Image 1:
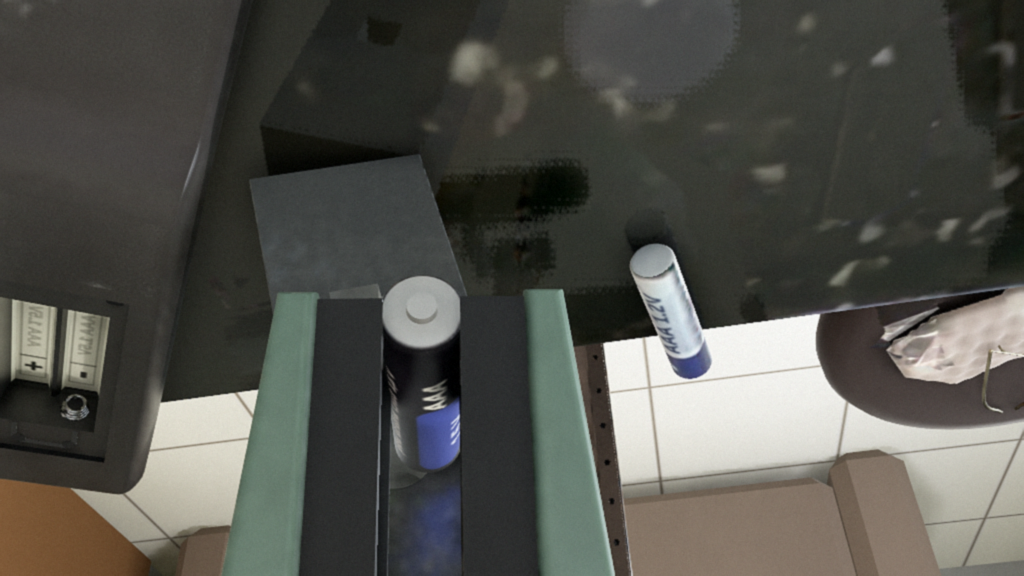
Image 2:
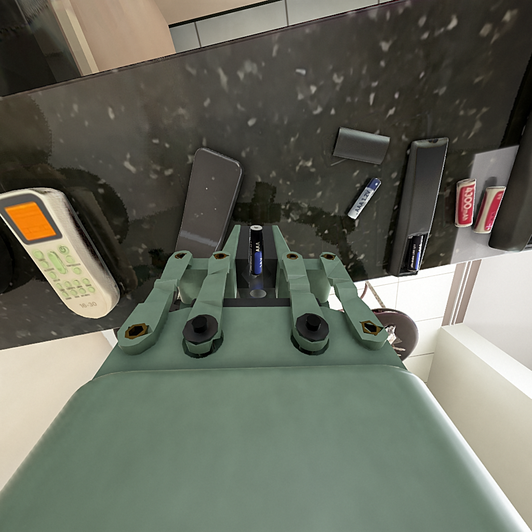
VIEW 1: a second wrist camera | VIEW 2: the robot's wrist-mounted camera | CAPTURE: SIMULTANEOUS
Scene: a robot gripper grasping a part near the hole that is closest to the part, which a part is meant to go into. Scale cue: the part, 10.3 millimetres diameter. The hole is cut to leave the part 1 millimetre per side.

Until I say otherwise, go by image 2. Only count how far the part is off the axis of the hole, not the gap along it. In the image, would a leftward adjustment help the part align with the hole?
Yes
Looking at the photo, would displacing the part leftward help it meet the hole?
Yes
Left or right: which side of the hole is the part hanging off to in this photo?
right
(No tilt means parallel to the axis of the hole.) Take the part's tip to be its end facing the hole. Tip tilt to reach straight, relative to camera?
10° toward the camera.
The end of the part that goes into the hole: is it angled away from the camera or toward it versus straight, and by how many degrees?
Away from the camera, 10°
